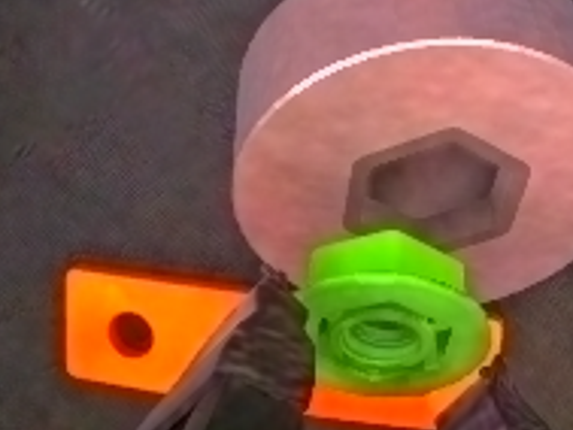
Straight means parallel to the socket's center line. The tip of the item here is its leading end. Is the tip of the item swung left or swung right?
It's swung right.
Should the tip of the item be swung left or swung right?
It should be swung left.
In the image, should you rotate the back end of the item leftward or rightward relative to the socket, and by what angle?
Rightward, 6°
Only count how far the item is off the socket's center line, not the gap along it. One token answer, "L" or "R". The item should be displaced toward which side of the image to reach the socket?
R
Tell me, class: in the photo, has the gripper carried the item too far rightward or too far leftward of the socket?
It has carried it too far leftward.
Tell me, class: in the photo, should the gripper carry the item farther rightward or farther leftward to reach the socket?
It should carry it farther rightward.
